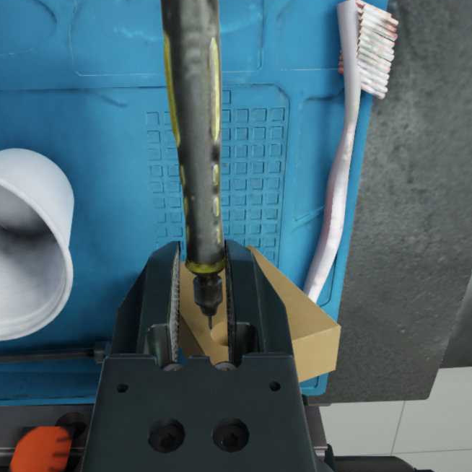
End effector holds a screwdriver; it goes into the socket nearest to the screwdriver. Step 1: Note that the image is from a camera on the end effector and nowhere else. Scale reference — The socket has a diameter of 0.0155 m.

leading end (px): [210, 329]

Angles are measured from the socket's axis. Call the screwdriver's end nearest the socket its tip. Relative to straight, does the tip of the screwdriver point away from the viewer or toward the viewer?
toward

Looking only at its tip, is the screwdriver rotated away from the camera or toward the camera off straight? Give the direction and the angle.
Toward the camera, 5°
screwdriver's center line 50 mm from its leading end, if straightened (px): [203, 206]
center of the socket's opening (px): [230, 333]
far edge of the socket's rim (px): [229, 320]

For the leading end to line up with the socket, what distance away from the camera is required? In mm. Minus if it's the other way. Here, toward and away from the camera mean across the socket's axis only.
0
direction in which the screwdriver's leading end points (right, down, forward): [0.06, 0.90, 0.44]
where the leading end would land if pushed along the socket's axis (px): [210, 334]
